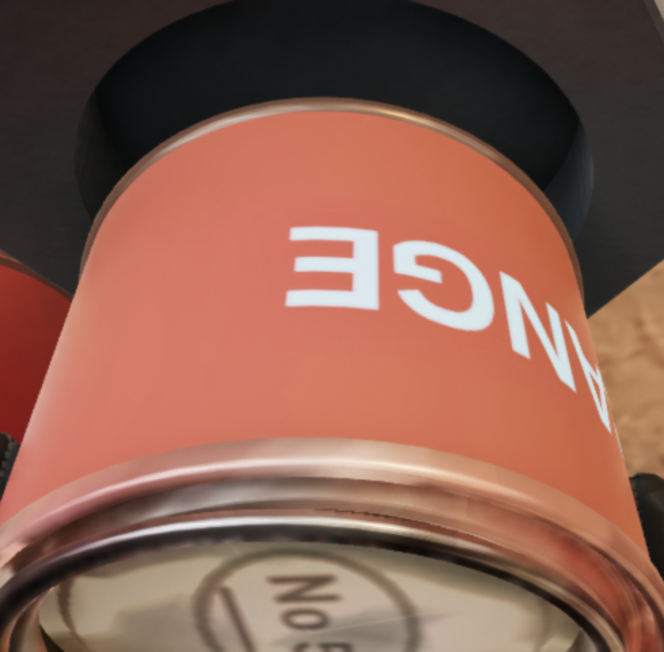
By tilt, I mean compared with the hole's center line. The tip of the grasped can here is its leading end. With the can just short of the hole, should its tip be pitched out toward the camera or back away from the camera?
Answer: Out toward the camera
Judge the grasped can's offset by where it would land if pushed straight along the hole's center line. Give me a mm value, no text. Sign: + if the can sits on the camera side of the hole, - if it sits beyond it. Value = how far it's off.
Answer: -5.6
